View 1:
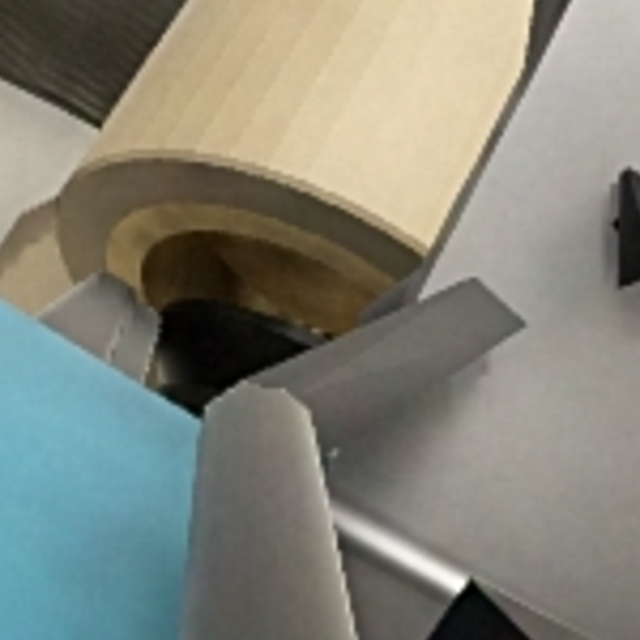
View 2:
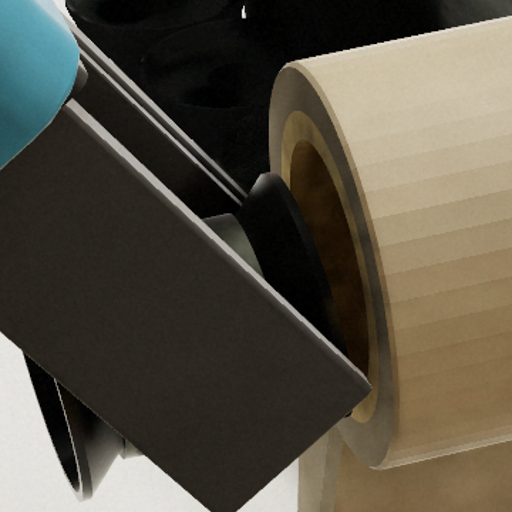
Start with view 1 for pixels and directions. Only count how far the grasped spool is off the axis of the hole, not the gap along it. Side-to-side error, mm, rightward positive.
3 mm
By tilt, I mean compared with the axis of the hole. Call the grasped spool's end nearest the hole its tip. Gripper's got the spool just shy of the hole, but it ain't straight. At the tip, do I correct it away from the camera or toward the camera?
Away
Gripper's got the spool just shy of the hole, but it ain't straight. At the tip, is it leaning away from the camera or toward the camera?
Toward
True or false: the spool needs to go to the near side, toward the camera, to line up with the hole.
True
